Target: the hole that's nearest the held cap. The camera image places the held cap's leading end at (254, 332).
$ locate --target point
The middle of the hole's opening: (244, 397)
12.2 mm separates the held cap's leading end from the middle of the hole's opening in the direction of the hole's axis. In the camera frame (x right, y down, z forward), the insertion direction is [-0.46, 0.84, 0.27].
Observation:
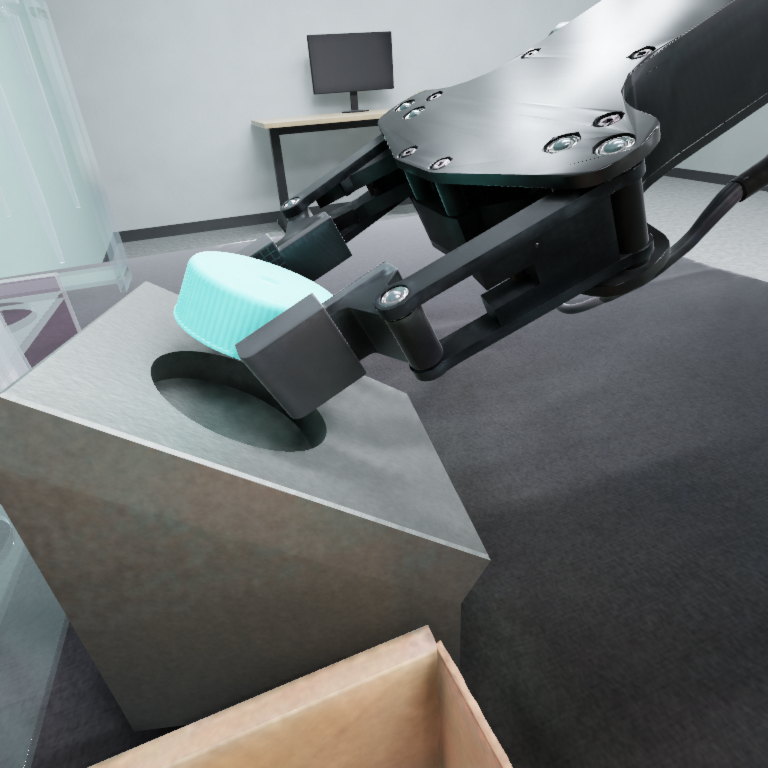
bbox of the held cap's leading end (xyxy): [173, 299, 326, 370]
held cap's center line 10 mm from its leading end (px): (266, 291)
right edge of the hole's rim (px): (326, 431)
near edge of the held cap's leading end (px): (240, 360)
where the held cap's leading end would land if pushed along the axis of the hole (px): (233, 377)
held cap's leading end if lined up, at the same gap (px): (266, 350)

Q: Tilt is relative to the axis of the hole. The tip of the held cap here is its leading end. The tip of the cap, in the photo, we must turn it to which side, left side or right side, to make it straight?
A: left

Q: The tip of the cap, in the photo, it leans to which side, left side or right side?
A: right

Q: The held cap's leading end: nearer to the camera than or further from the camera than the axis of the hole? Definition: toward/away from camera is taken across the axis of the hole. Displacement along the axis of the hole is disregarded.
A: further

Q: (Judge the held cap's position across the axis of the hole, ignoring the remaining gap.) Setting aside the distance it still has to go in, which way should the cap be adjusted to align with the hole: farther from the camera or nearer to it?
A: Nearer

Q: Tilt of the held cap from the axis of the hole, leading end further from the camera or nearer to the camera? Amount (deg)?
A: 4° further

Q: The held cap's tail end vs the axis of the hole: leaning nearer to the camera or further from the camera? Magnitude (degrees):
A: 4° nearer
